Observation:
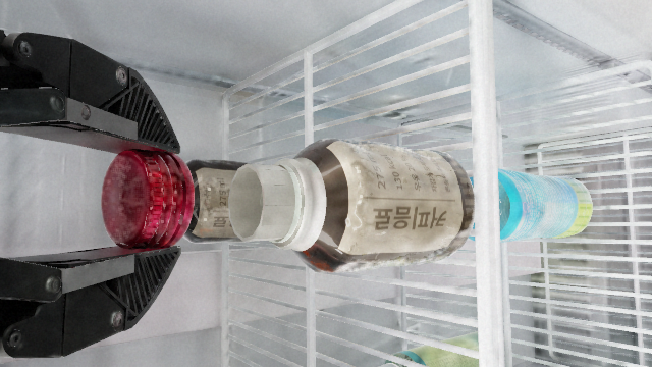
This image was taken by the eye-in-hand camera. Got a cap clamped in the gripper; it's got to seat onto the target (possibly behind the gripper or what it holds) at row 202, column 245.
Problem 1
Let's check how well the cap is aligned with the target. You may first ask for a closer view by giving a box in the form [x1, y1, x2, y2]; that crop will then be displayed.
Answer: [100, 70, 350, 320]
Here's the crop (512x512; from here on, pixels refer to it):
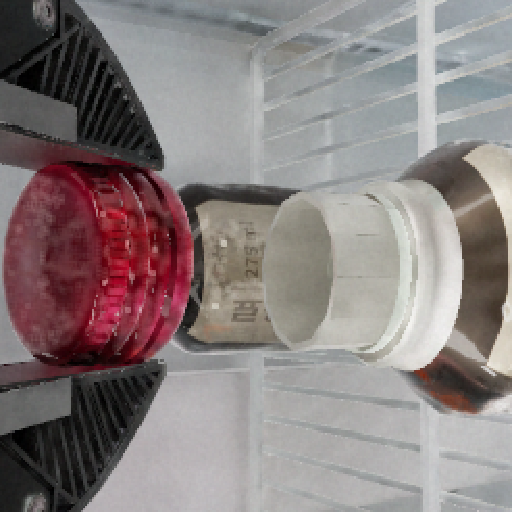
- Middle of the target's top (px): x=297, y=270
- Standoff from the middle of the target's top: 29.5 mm
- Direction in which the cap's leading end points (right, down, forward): [0.61, 0.05, 0.79]
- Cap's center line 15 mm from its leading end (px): x=67, y=263
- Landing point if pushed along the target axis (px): x=275, y=267
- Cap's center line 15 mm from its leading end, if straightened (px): x=59, y=263
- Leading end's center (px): x=139, y=265
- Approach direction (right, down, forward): [0.79, 0.04, 0.62]
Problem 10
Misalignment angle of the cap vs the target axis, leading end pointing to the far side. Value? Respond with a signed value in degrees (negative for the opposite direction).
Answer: +14
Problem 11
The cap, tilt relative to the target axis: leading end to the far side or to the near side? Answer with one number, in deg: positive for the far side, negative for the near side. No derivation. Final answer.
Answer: +14
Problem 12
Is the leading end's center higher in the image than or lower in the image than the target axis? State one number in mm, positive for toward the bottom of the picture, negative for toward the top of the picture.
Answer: -0.6
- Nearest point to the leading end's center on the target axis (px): x=157, y=268
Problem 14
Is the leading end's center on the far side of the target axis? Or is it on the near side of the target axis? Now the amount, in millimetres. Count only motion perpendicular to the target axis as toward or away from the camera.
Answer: Far side, 9.8 mm
